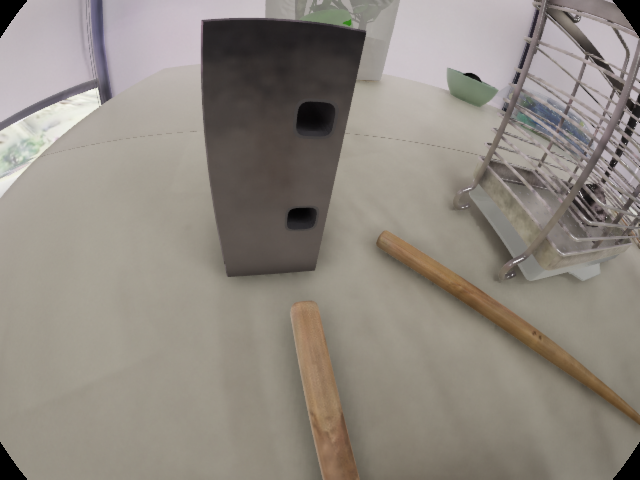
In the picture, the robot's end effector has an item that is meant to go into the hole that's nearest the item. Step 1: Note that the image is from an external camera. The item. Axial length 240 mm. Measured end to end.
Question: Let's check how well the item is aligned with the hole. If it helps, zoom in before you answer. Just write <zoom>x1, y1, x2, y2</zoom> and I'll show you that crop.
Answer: <zoom>220, 180, 470, 430</zoom>
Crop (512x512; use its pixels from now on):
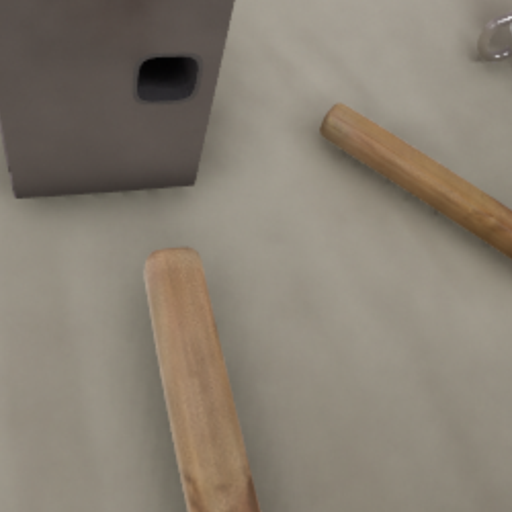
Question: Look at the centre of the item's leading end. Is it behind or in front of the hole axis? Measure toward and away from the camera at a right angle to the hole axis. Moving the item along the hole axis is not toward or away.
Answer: Behind
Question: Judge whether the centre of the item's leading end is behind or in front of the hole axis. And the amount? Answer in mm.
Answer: Behind, 6 mm
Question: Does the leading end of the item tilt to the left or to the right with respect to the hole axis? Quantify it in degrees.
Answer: Right, 1.0 degrees
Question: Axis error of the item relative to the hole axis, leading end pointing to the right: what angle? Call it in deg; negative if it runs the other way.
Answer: +1.0
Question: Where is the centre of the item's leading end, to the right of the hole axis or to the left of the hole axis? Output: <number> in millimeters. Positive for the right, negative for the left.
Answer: -5
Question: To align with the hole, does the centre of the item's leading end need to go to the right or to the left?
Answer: Right
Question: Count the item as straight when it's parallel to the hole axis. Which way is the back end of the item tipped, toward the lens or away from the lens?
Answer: Away from the lens
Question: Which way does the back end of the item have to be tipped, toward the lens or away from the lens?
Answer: Toward the lens
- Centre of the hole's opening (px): [167, 79]
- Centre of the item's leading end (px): [169, 256]
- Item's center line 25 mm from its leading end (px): [208, 443]
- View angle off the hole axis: 43.8 degrees
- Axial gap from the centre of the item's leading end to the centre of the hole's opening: 26 mm
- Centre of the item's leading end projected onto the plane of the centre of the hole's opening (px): [141, 113]
